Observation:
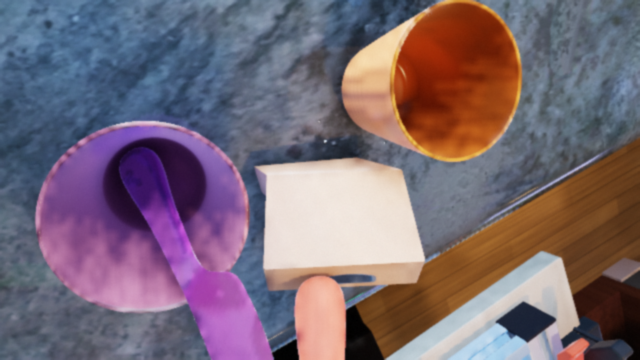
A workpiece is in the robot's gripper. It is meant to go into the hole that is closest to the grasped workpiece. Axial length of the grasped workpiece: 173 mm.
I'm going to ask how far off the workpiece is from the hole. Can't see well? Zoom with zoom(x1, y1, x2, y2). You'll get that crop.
zoom(190, 170, 380, 360)
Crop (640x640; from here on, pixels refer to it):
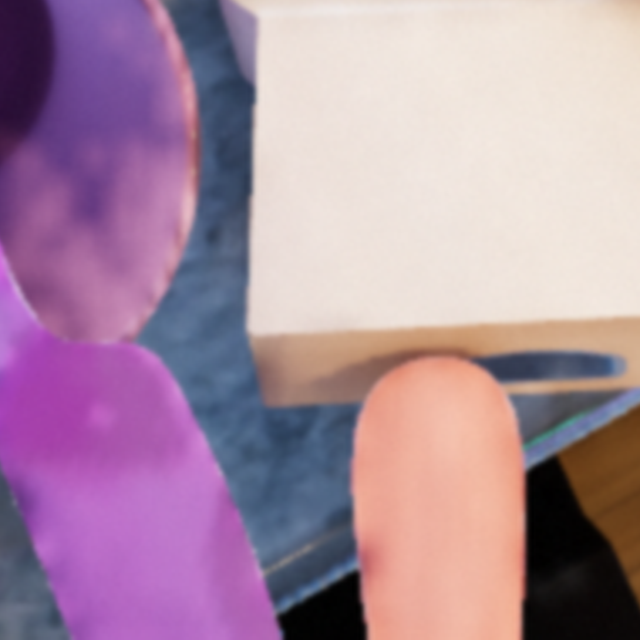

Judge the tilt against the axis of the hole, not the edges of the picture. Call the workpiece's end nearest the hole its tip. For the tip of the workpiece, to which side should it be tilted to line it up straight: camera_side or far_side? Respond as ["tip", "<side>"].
["tip", "camera_side"]

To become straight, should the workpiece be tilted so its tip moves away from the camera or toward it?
It should be tilted so its tip moves toward the camera.

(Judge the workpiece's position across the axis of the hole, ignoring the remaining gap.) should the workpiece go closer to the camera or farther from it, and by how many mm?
farther from the camera, 5.7 mm

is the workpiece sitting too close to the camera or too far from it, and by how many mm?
too close to the camera, 5.7 mm

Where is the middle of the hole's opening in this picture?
(532, 366)

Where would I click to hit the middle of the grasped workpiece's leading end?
(436, 364)

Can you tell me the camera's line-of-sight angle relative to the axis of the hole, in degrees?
63

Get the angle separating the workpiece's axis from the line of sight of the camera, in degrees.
59

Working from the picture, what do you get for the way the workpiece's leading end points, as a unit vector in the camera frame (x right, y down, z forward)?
[-0.04, -0.71, 0.70]

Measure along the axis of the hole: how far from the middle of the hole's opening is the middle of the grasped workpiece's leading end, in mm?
1.4 mm

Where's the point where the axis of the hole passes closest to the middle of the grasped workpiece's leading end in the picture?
(533, 375)

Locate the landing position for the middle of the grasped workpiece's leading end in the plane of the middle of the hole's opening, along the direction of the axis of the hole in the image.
(436, 355)

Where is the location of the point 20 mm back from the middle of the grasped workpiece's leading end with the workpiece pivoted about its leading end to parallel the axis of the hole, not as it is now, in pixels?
(445, 506)
